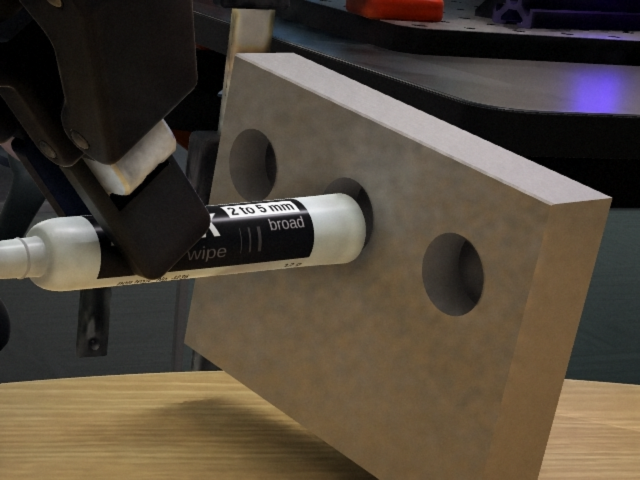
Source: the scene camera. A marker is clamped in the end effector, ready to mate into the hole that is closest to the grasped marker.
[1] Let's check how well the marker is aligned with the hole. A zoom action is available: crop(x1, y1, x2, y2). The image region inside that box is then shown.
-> crop(130, 60, 390, 320)
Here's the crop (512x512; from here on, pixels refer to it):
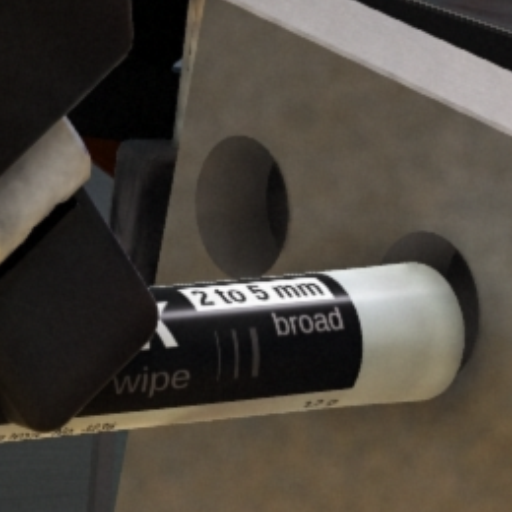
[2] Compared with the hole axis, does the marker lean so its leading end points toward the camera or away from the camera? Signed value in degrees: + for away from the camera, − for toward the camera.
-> -0.5
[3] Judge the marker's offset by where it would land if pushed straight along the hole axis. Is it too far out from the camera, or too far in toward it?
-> Too far out from the camera, 0.6 mm.
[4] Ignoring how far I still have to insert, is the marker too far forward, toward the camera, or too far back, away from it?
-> It's too far back.
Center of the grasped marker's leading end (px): (419, 331)
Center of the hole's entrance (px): (425, 308)
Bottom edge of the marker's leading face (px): (425, 400)
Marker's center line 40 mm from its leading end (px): (183, 353)
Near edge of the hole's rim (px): (478, 302)
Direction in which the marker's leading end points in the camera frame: [0.75, -0.07, 0.66]
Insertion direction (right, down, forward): [0.74, -0.08, 0.67]
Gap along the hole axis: 1.0 mm
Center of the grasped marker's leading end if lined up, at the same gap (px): (420, 309)
